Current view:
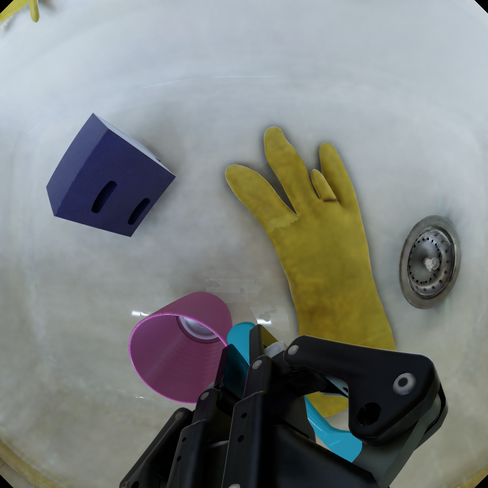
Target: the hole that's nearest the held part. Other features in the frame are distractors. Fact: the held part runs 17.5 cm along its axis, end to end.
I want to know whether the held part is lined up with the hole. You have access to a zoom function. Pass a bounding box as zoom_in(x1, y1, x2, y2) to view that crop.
zoom_in(110, 170, 310, 370)
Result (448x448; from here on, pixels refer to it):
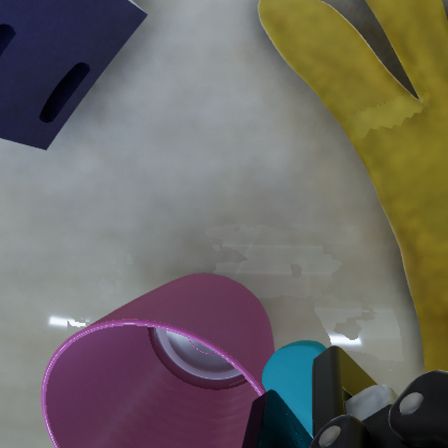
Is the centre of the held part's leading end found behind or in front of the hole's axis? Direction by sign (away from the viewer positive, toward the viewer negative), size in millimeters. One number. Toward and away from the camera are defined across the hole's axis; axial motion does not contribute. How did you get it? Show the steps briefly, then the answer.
Leading end at [278, 349], hole at [62, 92]
Gap along the axis ≈ 114.9 mm
Pushed straight in, it lands at [65, 105]
Its miss has a component of 11.4 px away from the viewer
Scale that way ≈ 1.83 px/mm
Offset = 11.4 / 1.83 = 6.2 mm
Final answer: +6.2
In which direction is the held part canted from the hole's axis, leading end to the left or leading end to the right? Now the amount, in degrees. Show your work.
Leading end at [278, 349]
10 mm back along its center line: [299, 377]
If it were straight, that would be at [303, 374]
The difference has a component of 4.4 px to the left
At about 3.58 px/mm, that's 4.4 / 3.58 = 1.2 mm
Its rear end leans asin(1.2 / 10) = 7° that way, so its leading end points to the right
Final answer: 7° right
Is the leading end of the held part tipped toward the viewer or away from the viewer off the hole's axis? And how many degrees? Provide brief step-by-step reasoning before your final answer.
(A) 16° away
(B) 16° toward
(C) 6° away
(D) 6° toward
If it were straight, the held part would be seen about 83° from end-on
It's seen about 89° from end-on
Its rear end leans 89 - 83 = 6° away from the viewer, so its leading end points toward the viewer
Final answer: D
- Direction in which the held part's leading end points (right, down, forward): [-0.60, -0.75, 0.27]
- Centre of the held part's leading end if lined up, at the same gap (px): [281, 342]
